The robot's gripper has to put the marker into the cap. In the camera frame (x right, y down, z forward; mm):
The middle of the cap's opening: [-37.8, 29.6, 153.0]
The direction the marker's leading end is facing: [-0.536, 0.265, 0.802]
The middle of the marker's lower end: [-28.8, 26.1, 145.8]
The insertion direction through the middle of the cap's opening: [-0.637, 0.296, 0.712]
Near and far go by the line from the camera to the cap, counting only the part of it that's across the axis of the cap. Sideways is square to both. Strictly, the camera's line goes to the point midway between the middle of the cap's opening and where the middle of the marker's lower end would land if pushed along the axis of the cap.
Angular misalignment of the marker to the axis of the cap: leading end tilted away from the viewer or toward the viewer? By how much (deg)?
8° away
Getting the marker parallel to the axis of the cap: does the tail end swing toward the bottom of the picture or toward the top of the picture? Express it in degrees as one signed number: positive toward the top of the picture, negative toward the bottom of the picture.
0
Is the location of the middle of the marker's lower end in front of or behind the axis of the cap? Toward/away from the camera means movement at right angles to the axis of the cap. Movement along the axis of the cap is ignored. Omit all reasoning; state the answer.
behind
